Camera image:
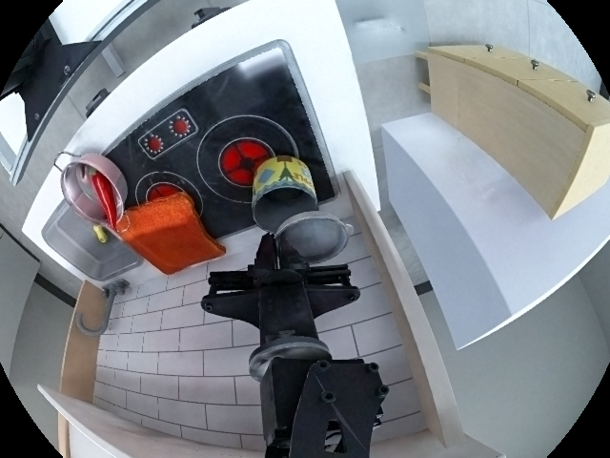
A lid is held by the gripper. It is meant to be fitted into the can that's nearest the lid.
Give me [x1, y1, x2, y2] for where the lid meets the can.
[220, 100, 390, 270]
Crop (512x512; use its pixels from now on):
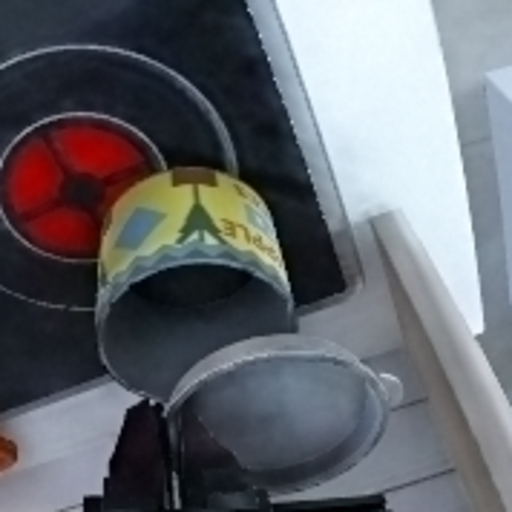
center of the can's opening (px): [197, 339]
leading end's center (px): [270, 407]
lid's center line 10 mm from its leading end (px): [276, 435]
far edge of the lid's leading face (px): [275, 464]
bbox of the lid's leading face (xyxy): [168, 334, 369, 466]
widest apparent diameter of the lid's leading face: 204 px
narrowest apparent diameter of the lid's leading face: 129 px
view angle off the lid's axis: 51 degrees
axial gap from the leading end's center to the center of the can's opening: 28.8 mm
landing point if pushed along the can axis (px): [257, 337]
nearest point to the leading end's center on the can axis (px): [205, 410]
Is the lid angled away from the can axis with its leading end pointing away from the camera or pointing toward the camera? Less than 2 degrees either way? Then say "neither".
neither
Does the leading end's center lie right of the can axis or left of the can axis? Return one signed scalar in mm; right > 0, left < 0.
18.5
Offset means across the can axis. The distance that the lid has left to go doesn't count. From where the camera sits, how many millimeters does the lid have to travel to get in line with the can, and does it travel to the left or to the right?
18.5 mm, to the left
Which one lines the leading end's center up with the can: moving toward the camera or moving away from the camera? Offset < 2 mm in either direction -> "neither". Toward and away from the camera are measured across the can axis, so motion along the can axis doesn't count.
toward
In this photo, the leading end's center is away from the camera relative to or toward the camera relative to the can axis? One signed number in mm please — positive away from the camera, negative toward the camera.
3.0
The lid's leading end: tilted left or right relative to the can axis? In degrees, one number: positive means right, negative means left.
0
